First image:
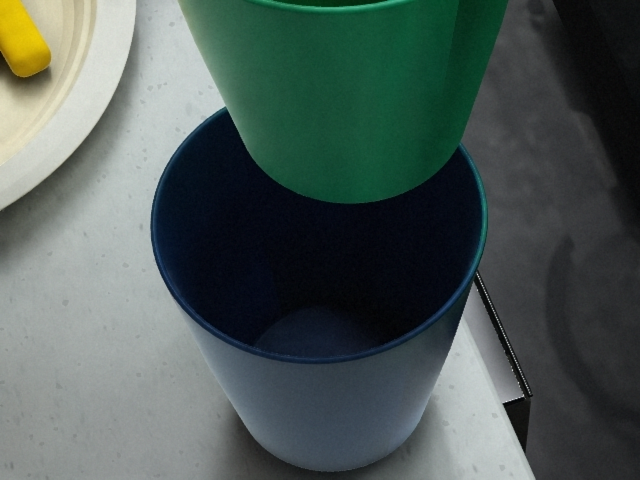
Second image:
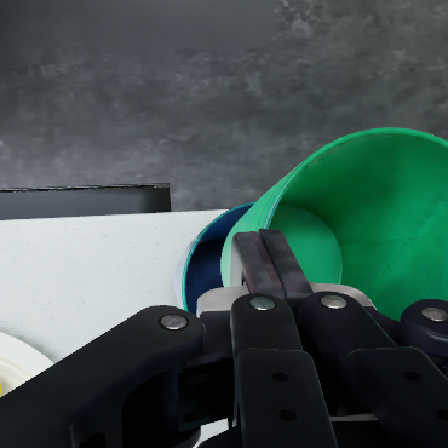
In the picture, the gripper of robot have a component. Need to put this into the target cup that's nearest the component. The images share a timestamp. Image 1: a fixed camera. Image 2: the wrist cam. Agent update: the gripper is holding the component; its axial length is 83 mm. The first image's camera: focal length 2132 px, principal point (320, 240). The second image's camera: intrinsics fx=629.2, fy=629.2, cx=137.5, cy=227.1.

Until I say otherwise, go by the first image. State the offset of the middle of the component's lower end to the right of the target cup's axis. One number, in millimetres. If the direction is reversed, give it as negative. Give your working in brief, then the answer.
Leading end at (352, 109), target cup at (318, 214)
Gap along the axis ≈ 30.5 mm
Pushed straight in, it lands at (356, 185)
Its miss has a component of 39.7 px to the right
Scale that way ≈ 4.28 px/mm
Offset = 39.7 / 4.28 = 9.3 mm
Answer: 9.3
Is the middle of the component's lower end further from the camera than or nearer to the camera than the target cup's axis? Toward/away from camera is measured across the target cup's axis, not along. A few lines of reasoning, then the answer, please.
The first image: leading end at (352, 109), target cup at (318, 214)
The second image: leading end at (282, 265), target cup at (268, 288)
Let g be the gap along the axis, d the offset away from the first image's camera, and s the offset to the right in the first image
s ≈ 9.3 mm
In the first image it looks 22.8 mm out along the axis: 0.55 g + 0.84 d - 0.01 s = 22.8
In the second image it looks 4.5 mm out along the axis: 0.35 g - 0.93 d + 0.07 s = 4.5
Solving: g = 30.4 mm, d = 7.3 mm
Answer: Further
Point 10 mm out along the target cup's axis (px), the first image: (316, 190)
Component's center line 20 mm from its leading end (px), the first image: (349, 54)
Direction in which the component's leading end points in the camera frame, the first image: [0.05, 0.54, 0.84]
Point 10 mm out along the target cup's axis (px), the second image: (276, 289)
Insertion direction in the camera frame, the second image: [-0.15, 0.04, 0.99]
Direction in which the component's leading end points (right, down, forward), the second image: [-0.14, 0.04, 0.99]
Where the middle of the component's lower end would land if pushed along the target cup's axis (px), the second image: (256, 264)
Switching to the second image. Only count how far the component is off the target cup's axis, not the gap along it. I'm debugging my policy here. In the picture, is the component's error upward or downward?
Upward
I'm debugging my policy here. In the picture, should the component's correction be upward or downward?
Downward
